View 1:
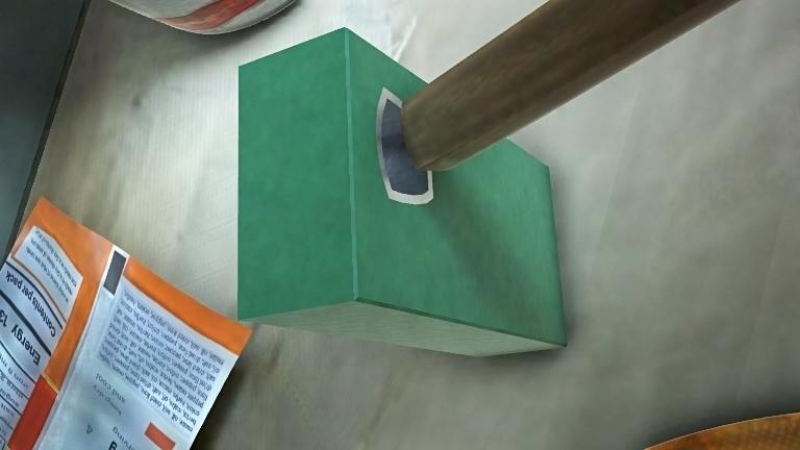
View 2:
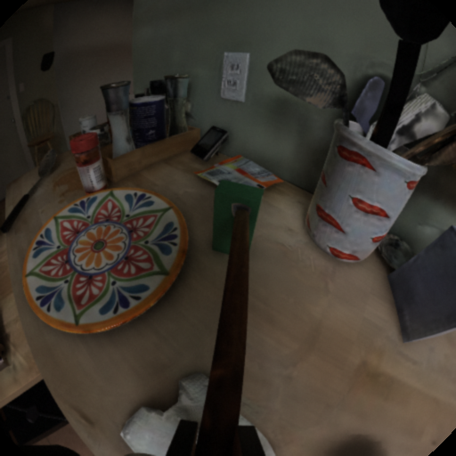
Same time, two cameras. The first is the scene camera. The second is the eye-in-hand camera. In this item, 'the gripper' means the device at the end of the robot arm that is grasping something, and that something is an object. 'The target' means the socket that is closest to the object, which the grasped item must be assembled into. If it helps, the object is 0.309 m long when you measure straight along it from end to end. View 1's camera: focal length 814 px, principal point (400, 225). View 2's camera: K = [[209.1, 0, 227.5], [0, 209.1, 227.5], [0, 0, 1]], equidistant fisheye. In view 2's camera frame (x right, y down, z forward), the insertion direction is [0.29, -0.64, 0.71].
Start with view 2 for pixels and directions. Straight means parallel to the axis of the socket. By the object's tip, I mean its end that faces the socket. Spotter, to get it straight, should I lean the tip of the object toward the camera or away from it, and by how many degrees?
Toward the camera, 13°
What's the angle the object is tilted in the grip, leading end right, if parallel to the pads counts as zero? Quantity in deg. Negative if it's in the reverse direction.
1
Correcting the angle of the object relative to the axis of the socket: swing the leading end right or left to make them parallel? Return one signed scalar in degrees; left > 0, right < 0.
-8
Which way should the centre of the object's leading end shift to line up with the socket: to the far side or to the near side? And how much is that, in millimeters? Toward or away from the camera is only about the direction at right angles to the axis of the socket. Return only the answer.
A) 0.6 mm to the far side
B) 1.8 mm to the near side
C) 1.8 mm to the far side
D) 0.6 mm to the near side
B
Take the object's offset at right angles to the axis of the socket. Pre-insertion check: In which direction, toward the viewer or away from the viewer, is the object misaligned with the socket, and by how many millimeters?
Away from the viewer, 1.8 mm
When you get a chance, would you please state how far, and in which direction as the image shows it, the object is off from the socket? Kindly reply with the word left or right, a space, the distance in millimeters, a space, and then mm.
right 2.4 mm
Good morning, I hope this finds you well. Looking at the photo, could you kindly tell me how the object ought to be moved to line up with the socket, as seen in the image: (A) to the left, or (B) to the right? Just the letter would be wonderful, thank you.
A
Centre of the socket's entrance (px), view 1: (405, 151)
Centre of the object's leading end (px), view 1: (423, 141)
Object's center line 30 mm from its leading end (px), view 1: (551, 62)
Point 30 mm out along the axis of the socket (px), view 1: (554, 111)
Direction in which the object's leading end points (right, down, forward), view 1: [-0.71, 0.39, 0.59]
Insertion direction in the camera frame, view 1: [-0.85, 0.18, 0.50]
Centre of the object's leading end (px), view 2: (241, 214)
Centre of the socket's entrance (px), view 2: (240, 211)
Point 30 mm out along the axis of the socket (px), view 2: (233, 229)
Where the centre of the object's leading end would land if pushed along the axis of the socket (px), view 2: (242, 213)
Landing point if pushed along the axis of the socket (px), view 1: (410, 144)
